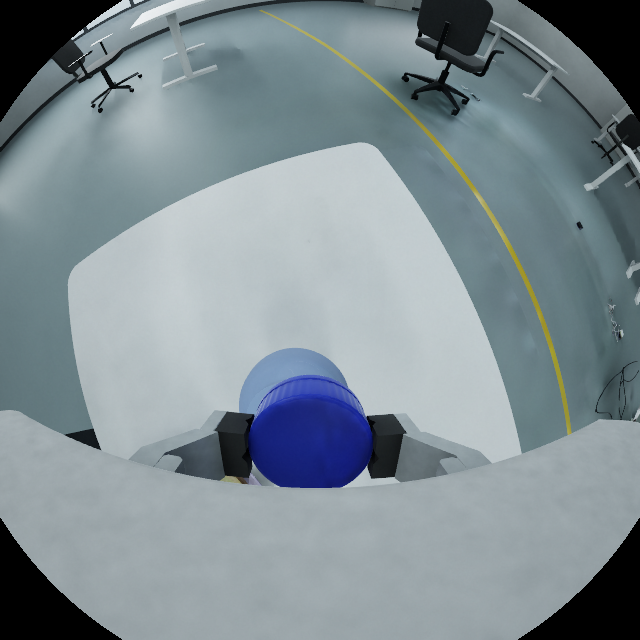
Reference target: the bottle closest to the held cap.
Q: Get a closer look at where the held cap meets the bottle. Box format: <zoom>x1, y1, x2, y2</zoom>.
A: <zoom>180, 290, 430, 540</zoom>
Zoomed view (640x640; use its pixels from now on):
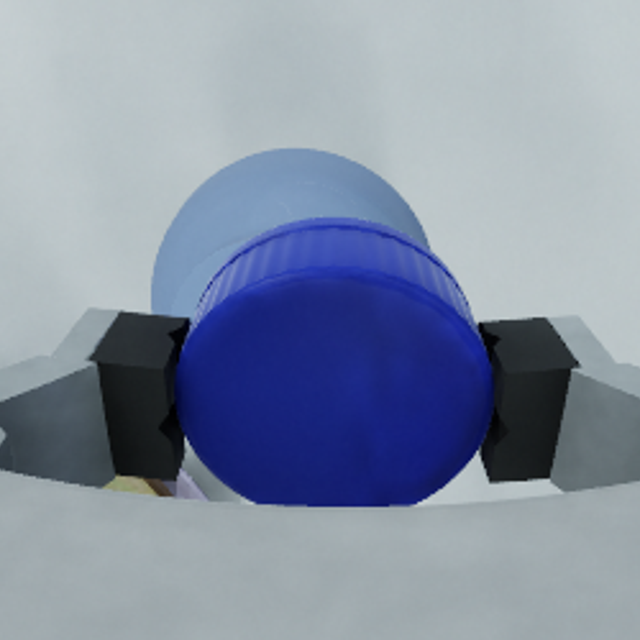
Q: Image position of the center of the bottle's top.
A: [277, 344]
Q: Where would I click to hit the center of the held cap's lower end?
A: [333, 345]
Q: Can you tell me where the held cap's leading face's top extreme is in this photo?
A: [333, 214]
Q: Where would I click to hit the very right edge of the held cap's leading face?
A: [471, 342]
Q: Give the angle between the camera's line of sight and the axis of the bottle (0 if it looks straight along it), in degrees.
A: 13
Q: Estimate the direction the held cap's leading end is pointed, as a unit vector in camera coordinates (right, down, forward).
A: [-0.03, -0.10, 0.99]
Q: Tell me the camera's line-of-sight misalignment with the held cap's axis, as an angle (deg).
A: 29
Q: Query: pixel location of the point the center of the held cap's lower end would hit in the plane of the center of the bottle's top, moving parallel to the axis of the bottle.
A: [332, 335]
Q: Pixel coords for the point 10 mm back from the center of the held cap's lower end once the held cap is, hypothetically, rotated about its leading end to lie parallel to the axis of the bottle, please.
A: [334, 361]
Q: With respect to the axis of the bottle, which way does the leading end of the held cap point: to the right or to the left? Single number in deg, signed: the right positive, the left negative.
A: 1
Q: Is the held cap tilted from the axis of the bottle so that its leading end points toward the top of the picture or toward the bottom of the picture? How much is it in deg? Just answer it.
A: 16° up
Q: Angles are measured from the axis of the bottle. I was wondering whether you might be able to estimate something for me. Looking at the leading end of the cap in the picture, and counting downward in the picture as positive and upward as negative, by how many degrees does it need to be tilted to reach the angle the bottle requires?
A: +16°
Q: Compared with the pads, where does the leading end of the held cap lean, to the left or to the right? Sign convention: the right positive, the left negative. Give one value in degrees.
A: 1
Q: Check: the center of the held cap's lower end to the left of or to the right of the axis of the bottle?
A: Right
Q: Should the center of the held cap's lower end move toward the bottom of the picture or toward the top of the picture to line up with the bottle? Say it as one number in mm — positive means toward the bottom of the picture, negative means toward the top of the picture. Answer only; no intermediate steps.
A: 1.6
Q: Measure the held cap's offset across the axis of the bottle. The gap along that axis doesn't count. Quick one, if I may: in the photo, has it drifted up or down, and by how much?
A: Up, 1.6 mm
